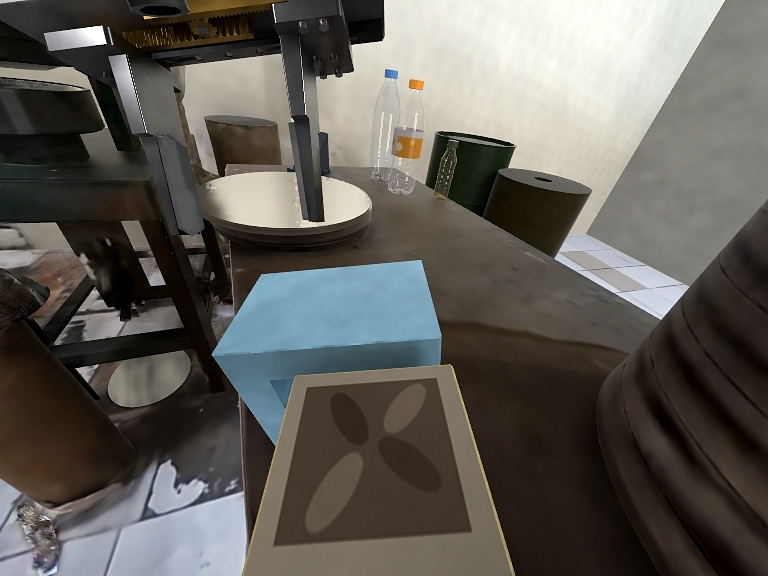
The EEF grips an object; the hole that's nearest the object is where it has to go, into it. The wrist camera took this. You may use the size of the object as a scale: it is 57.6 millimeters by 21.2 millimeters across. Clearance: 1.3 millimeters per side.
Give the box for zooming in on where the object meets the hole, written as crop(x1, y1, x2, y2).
crop(180, 186, 570, 576)
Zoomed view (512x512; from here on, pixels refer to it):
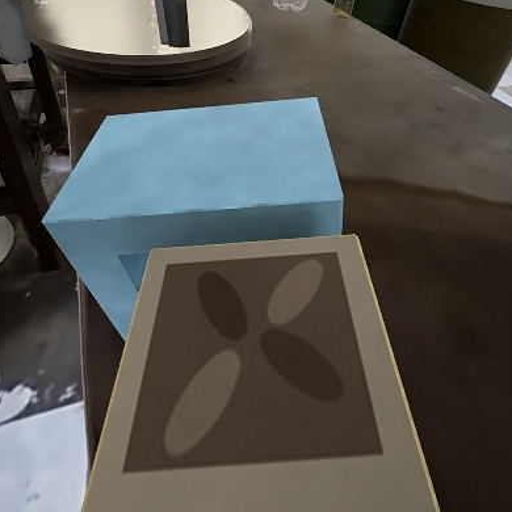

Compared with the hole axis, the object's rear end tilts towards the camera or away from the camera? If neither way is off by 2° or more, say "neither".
neither

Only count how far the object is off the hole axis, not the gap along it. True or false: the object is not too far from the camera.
True

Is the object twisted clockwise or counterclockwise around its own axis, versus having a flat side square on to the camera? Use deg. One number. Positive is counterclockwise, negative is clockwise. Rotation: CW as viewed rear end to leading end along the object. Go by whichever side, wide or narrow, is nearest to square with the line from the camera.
+4

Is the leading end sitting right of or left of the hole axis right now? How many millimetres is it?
Right, 14.4 mm

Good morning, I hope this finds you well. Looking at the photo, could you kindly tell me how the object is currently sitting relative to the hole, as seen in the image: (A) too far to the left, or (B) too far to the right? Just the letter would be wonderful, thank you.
B

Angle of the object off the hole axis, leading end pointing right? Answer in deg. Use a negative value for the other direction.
-1

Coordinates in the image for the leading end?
[256, 262]

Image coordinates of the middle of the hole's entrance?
[210, 269]

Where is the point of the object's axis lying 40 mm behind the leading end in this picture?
[259, 437]

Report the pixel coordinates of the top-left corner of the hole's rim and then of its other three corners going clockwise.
[116, 255], [293, 241], [296, 281], [138, 293]

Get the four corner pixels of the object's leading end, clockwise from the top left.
[149, 246], [357, 231], [351, 276], [166, 289]

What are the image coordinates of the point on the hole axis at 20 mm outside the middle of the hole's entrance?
[204, 326]

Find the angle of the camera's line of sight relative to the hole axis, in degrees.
57°

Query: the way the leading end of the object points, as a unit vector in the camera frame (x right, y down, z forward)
[-0.04, -0.59, 0.81]

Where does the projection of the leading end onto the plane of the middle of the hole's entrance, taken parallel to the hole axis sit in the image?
[256, 226]

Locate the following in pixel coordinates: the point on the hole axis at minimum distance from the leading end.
[206, 304]
